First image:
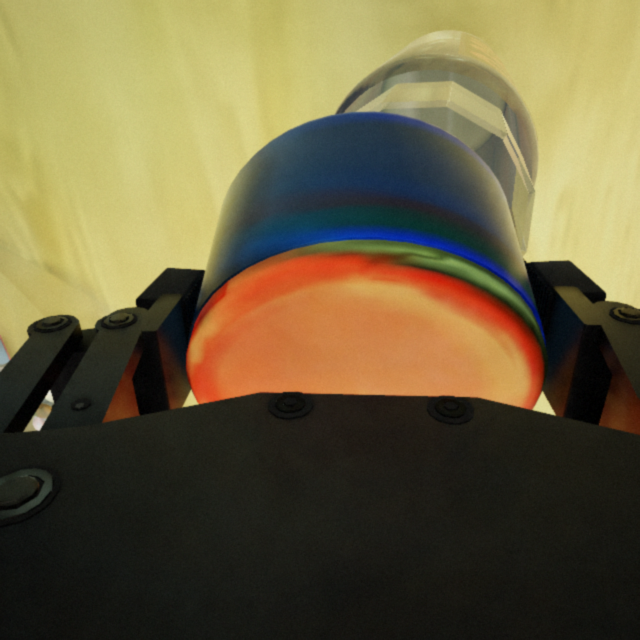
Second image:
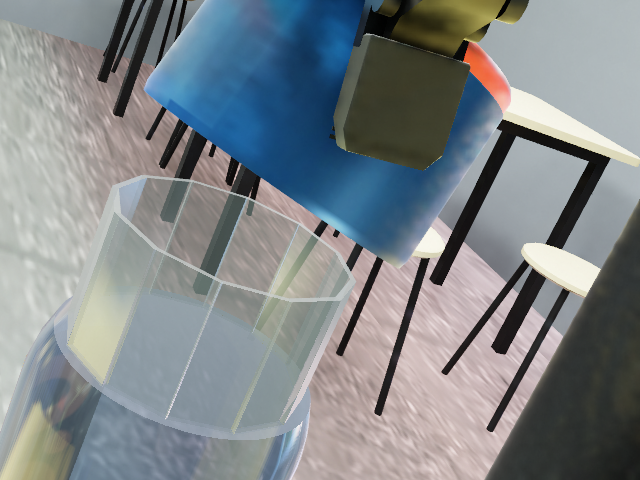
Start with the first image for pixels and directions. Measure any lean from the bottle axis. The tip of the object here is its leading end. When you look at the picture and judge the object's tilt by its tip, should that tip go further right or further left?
The tip should go further right.
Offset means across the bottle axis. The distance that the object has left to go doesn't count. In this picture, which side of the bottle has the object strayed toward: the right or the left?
It has strayed toward the left.
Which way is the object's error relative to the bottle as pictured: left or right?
Left
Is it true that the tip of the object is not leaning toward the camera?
No
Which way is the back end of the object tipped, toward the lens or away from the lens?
Away from the lens
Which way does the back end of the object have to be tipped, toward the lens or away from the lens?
Toward the lens
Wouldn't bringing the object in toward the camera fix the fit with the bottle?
Yes
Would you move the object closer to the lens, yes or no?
Yes
